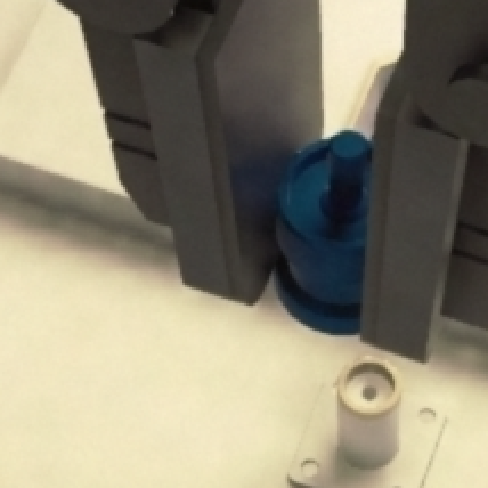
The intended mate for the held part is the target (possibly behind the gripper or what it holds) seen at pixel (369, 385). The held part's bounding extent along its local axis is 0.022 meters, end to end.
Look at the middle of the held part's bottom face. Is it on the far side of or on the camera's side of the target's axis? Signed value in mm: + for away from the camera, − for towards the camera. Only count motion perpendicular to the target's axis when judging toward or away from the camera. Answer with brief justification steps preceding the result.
Lower end at [340, 280], target at [369, 385]
Gap along the axis ≈ 26.2 mm
Pushed straight on, it lands at [338, 399]
Its miss has a component of 15.2 px towards the camera
Scale that way ≈ 7.3 px/mm
Offset = 15.2 / 7.3 = 2.1 mm
Answer: -2.1
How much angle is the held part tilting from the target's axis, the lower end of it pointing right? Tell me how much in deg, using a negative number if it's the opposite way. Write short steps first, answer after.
Lower end at [340, 280]
20 mm back along its center line: [345, 157]
If it were straight, that would be at [342, 160]
The difference has a component of 3.3 px right
At about 10.9 px/mm, that's 3.3 / 10.9 = 0.3 mm
Its tail end leans asin(0.3 / 20) = 1° that way, so its lower end points left
Answer: -1
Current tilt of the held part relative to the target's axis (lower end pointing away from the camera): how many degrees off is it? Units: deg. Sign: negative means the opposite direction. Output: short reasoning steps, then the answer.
Lower end at [340, 280]
20 mm back along its center line: [345, 157]
If it were straight, that would be at [342, 160]
The difference has a component of 3.0 px away from the camera
At about 9.17 px/mm, that's 3.0 / 9.17 = 0.3 mm
Its tail end leans asin(0.3 / 20) = 1° that way, so its lower end points towards the camera
Answer: -1
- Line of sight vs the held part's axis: 33 degrees
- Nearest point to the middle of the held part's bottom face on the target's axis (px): [376, 265]
